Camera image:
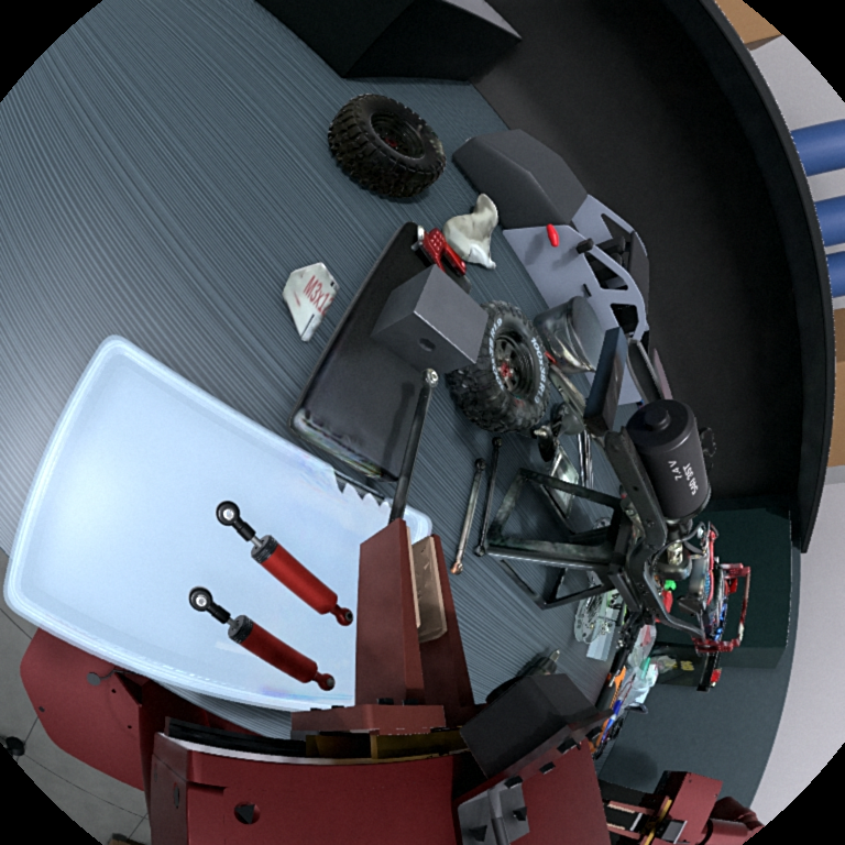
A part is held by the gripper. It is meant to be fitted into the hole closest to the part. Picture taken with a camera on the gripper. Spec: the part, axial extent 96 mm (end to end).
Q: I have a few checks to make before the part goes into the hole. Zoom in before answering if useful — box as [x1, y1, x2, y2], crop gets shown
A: [380, 310, 500, 430]
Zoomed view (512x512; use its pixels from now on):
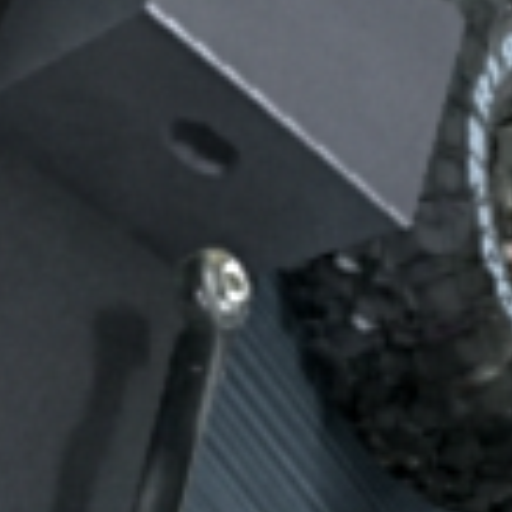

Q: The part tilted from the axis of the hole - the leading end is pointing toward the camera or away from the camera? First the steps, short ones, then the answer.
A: If it were straight, the part would be seen about 59° from end-on
It's seen about 53° from end-on
Its back end leans 59 - 53 = 6° toward the camera, so its leading end points away from the camera
So: away

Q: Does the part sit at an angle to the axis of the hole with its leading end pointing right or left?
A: left

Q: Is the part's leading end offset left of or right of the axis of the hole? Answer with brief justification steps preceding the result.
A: Leading end at [218, 259], hole at [201, 147]
Gap along the axis ≈ 15.8 mm
Pushed straight in, it lands at [253, 156]
Its miss has a component of 52.7 px right
Scale that way ≈ 8.06 px/mm
Offset = 52.7 / 8.06 = 6.5 mm
So: right
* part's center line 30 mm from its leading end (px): [168, 474]
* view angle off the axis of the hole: 55 degrees
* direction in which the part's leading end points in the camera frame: [0.19, -0.85, 0.49]
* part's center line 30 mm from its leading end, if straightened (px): [142, 480]
